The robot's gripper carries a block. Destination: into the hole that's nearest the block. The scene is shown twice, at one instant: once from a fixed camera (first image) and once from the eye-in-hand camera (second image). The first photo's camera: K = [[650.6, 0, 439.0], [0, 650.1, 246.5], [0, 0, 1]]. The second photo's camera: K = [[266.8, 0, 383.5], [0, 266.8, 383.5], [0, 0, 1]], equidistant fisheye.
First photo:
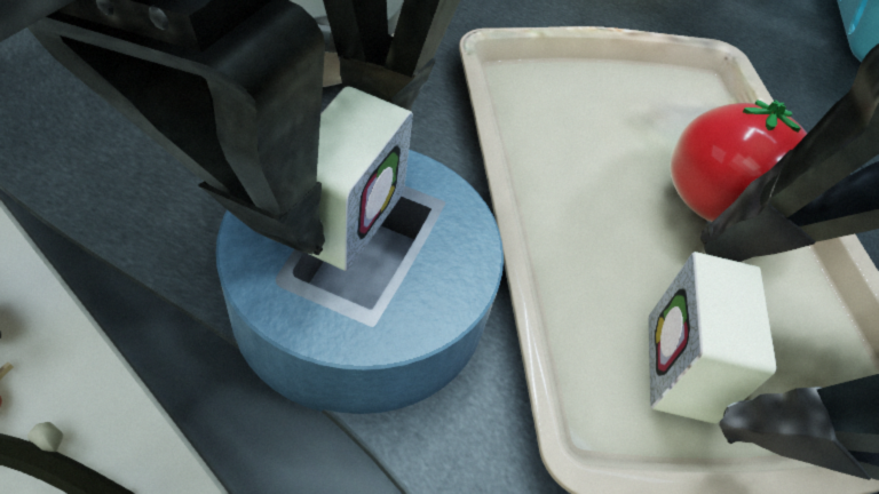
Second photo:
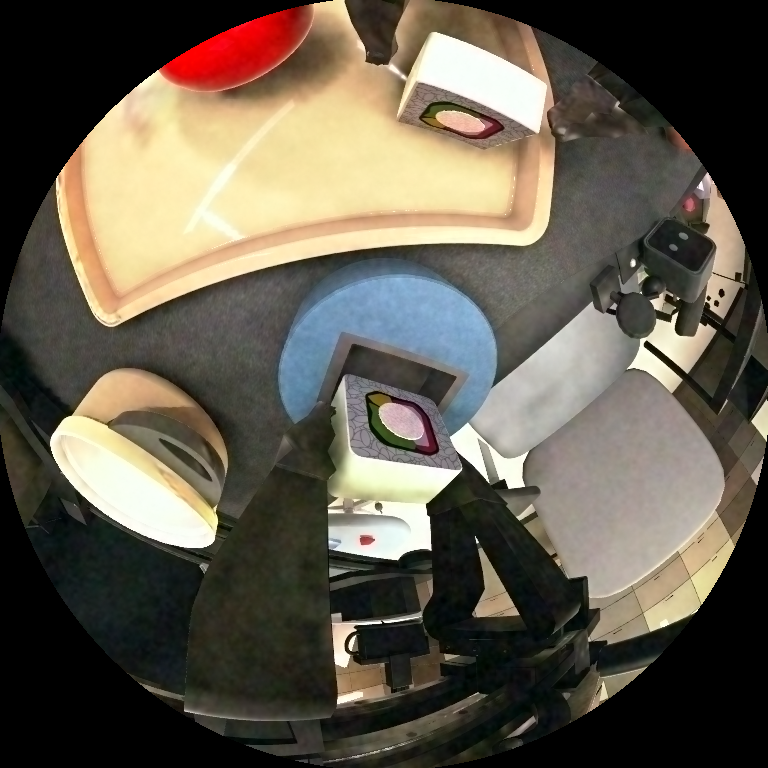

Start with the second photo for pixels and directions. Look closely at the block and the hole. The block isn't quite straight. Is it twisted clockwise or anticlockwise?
clockwise
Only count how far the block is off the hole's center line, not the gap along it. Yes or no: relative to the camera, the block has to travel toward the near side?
Yes
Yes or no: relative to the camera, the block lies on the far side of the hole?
Yes
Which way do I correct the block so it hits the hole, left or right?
right
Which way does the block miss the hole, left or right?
left
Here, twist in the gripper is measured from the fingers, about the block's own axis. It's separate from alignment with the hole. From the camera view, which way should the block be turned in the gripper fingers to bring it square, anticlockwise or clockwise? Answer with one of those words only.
clockwise
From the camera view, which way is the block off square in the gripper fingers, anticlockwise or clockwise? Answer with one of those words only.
anticlockwise
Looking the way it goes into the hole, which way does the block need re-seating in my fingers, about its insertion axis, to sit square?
Clockwise
